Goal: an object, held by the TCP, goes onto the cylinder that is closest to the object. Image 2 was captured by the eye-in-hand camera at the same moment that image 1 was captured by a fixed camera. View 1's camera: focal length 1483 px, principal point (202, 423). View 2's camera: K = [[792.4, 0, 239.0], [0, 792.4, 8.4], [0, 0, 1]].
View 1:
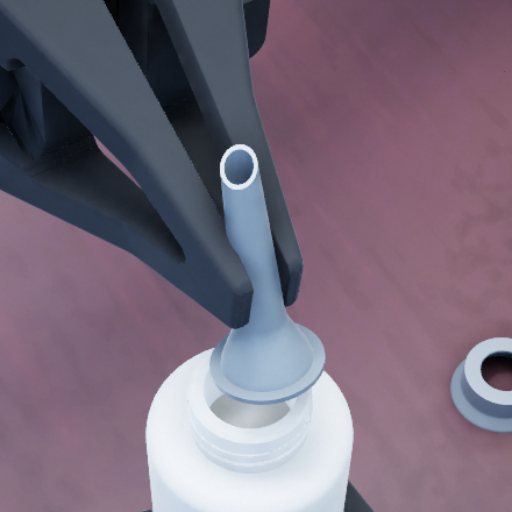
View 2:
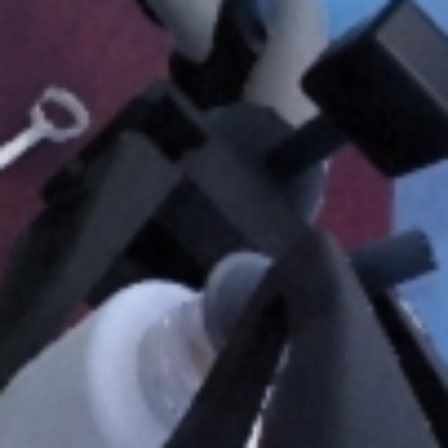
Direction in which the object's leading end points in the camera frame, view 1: [0.14, 0.69, 0.71]
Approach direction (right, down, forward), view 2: [-0.63, 0.60, 0.48]
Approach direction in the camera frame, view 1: [0.03, 0.51, 0.86]
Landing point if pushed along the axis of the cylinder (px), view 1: (267, 390)
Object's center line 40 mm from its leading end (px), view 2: (396, 259)
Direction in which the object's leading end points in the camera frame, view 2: [-0.56, 0.47, 0.68]
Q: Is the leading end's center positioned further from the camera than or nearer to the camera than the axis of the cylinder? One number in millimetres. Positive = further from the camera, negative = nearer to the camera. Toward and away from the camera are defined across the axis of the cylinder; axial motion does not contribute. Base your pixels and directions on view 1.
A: -0.6
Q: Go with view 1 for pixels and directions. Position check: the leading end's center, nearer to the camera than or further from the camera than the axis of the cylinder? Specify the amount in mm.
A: Nearer, 0.6 mm
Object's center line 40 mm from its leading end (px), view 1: (243, 200)
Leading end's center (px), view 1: (267, 363)
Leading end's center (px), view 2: (251, 312)
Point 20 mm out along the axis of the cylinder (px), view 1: (250, 331)
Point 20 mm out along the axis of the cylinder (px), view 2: (294, 307)
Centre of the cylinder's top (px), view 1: (250, 387)
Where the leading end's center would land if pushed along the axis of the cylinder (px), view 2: (219, 333)
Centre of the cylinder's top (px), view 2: (226, 350)
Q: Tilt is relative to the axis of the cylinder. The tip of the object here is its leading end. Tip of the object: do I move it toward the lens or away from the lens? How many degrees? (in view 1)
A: Away from the lens, 13°
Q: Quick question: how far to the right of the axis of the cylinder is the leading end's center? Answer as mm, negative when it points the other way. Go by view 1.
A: 3.4
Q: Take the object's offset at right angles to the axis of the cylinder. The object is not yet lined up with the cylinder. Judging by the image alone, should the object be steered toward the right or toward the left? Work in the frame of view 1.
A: Toward the left
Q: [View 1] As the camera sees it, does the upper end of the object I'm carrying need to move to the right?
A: Yes
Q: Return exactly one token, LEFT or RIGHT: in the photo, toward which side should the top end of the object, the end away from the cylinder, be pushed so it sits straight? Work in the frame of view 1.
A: RIGHT
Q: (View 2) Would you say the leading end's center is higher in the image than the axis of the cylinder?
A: Yes
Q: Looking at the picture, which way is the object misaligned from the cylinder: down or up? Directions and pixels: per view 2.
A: Up
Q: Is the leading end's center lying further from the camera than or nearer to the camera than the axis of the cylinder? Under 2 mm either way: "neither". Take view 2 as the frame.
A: neither
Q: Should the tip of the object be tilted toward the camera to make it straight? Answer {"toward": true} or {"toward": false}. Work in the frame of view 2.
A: {"toward": true}
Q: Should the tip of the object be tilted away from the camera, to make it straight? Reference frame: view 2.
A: No
